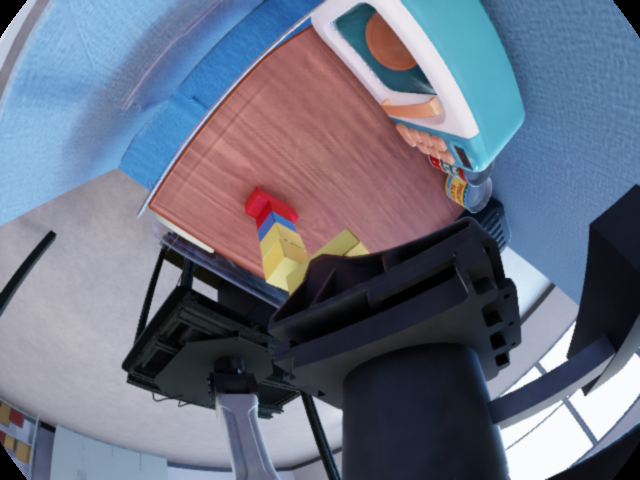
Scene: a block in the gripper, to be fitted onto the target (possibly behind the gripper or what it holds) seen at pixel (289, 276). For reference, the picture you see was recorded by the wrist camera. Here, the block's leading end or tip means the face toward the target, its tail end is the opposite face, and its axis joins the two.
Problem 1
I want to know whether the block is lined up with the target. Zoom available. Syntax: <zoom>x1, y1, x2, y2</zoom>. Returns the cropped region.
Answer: <zoom>240, 170, 410, 340</zoom>
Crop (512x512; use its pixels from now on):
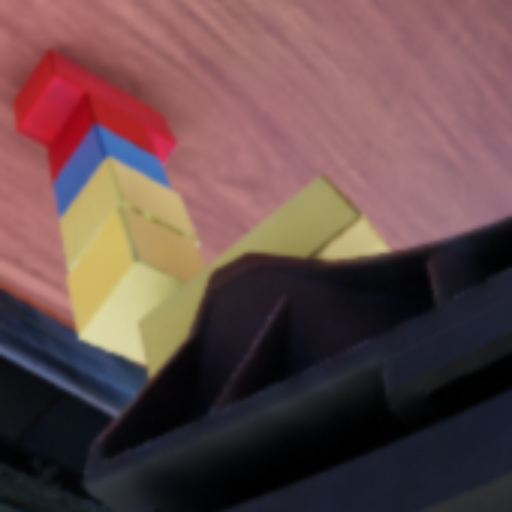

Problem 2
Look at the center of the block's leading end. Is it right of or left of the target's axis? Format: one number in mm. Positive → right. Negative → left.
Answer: 31.1

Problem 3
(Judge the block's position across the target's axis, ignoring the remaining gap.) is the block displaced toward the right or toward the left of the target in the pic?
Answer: toward the right

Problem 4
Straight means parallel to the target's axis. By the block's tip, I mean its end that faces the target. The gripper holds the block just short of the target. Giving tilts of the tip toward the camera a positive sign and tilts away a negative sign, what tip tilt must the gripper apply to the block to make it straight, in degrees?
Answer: +11°

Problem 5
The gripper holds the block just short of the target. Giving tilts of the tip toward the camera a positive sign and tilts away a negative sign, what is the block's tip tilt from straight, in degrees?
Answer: -11°

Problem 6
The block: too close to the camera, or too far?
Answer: Too close

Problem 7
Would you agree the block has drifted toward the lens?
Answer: Yes

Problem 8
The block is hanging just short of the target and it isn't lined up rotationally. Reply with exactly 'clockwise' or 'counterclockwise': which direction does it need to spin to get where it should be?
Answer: counterclockwise

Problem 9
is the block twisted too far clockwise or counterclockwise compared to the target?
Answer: clockwise

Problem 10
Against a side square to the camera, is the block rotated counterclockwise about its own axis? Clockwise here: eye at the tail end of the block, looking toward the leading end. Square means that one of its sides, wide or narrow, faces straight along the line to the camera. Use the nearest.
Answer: Yes

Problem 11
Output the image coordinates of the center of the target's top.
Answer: (149, 320)

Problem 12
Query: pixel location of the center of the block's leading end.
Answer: (261, 285)

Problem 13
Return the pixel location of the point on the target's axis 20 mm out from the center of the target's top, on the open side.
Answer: (165, 369)

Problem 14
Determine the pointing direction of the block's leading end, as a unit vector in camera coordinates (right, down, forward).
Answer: [-0.22, -0.37, 0.90]

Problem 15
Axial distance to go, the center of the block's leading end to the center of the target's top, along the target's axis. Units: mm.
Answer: 10.9 mm

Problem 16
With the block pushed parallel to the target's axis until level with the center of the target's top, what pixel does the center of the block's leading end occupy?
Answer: (249, 261)
